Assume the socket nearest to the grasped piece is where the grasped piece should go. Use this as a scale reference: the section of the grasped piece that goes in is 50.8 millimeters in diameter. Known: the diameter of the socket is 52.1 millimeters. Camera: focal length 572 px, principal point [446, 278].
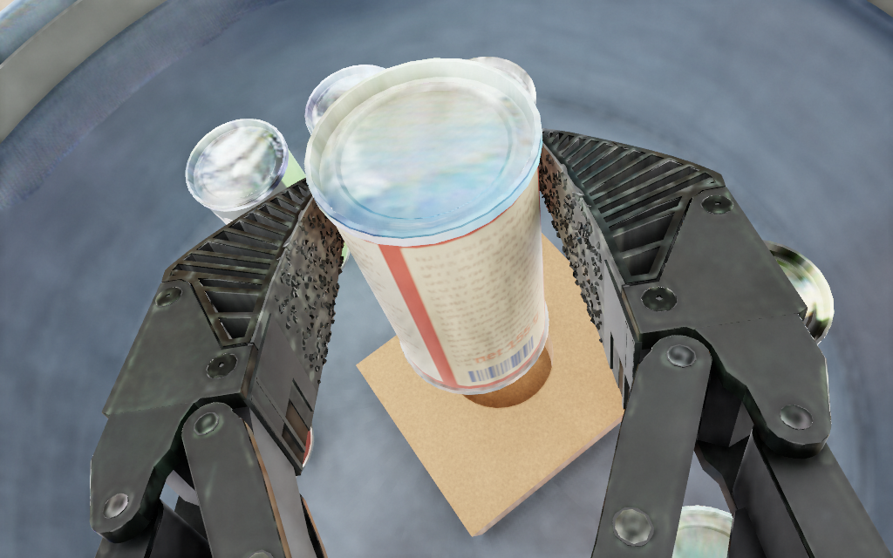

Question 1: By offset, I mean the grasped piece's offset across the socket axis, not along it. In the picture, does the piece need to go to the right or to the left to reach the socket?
It needs to go to the right.
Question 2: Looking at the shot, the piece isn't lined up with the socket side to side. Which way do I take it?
Right
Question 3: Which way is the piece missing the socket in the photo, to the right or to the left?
It's missing it to the left.
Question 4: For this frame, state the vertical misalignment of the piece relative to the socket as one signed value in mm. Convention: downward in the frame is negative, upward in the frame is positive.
-12.2 mm
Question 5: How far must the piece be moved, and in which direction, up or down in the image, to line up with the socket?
12.2 mm up
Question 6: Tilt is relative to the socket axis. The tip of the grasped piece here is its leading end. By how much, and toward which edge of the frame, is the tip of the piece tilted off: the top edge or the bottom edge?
8° toward the bottom edge
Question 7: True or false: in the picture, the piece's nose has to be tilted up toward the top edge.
True
